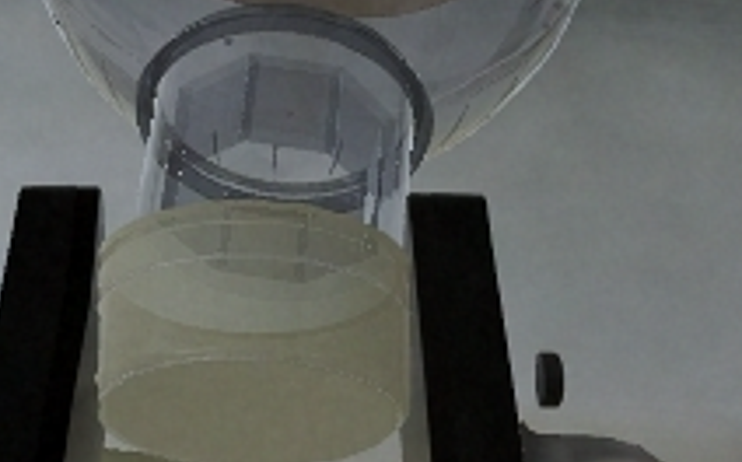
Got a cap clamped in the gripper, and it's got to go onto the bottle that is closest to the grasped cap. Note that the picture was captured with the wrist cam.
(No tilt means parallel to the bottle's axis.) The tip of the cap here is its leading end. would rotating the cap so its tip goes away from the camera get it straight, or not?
yes

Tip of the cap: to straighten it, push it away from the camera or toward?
Away

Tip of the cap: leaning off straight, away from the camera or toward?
Toward

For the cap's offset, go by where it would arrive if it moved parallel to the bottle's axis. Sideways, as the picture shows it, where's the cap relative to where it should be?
Too far left

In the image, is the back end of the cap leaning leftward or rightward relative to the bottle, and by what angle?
Rightward, 5°

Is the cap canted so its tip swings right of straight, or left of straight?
Left

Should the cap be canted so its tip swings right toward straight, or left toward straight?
Right

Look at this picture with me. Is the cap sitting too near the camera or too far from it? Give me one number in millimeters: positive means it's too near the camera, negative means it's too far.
+4 mm

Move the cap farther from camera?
Yes

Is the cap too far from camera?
No
